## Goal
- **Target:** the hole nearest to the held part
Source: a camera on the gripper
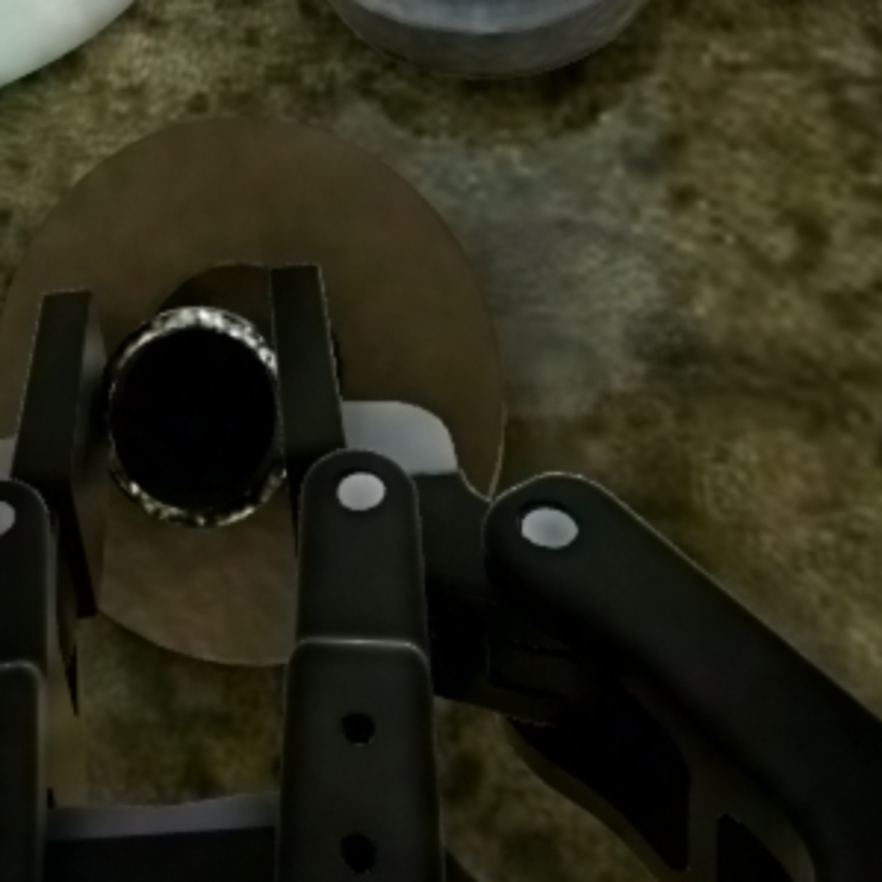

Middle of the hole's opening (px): [234, 369]
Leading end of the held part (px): [199, 406]
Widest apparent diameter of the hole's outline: 228 px
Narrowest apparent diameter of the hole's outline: 210 px
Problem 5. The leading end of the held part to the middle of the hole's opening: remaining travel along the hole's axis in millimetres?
Unclear from nearly end-on: roughly 3 to 24 mm. A look from the side would help.
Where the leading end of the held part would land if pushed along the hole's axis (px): [214, 405]
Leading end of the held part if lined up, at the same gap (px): [220, 368]
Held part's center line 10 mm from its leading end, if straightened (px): [184, 408]
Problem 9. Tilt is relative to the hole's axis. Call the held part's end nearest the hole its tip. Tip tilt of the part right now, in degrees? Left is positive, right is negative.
+8.3°
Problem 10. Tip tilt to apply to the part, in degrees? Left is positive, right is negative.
-8.3°
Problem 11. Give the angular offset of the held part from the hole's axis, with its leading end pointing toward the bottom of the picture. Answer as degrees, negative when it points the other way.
-5.8
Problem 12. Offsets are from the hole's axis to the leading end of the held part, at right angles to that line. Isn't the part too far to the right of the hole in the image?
No
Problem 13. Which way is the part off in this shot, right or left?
It's off to the left.
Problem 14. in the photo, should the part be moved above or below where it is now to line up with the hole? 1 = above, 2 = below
1
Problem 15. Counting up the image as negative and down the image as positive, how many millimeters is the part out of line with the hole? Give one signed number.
+5.2 mm
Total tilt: 10.1 degrees
